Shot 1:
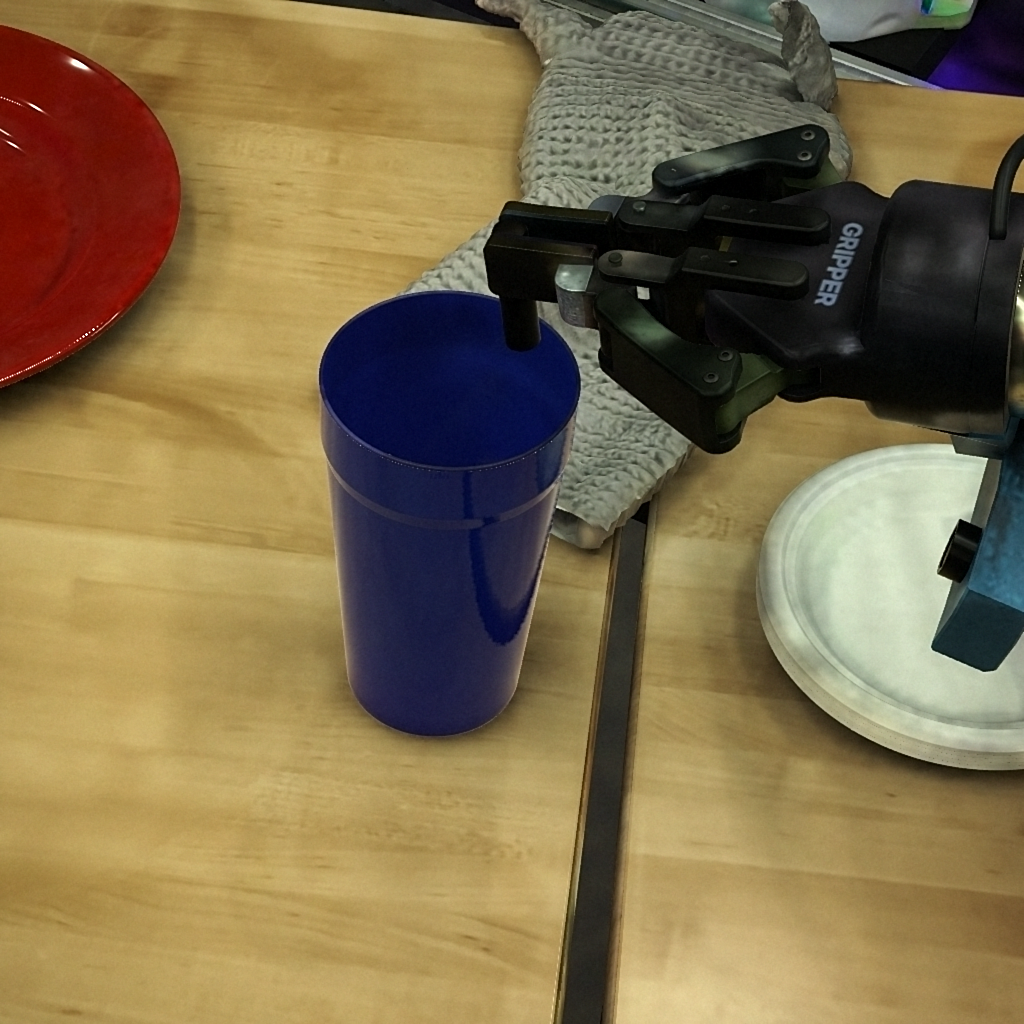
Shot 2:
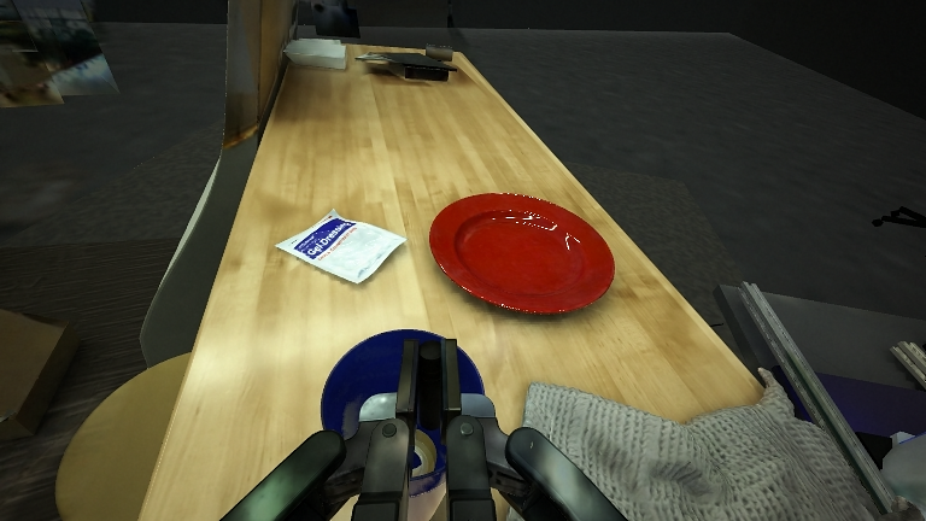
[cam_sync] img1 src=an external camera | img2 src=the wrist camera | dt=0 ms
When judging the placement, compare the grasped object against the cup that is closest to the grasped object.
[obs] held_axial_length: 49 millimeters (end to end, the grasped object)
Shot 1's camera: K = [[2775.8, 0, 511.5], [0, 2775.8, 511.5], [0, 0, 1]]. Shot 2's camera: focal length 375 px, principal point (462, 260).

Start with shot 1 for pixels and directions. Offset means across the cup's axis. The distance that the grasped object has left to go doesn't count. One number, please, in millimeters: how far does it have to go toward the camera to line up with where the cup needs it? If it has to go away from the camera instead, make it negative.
+7.2 mm

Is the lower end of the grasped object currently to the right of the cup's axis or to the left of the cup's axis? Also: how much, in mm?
23.2 mm right
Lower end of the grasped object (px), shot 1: (522, 339)
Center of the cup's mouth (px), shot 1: (450, 376)
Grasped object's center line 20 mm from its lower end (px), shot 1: (517, 294)
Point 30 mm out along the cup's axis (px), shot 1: (453, 309)
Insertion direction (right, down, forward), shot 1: [-0.05, 0.70, 0.72]
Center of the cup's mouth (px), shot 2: (405, 393)
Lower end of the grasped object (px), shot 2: (431, 419)
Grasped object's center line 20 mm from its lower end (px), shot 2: (431, 392)
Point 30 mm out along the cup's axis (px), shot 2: (407, 361)
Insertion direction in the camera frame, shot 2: [-0.12, 0.75, 0.65]
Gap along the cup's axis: 12.3 mm
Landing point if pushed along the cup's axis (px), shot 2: (429, 430)
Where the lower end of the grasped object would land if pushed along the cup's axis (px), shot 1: (520, 366)

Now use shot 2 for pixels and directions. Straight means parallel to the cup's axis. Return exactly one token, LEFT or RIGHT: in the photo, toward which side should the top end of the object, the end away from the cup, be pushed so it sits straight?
RIGHT

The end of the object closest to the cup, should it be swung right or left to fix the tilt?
It should be swung left.
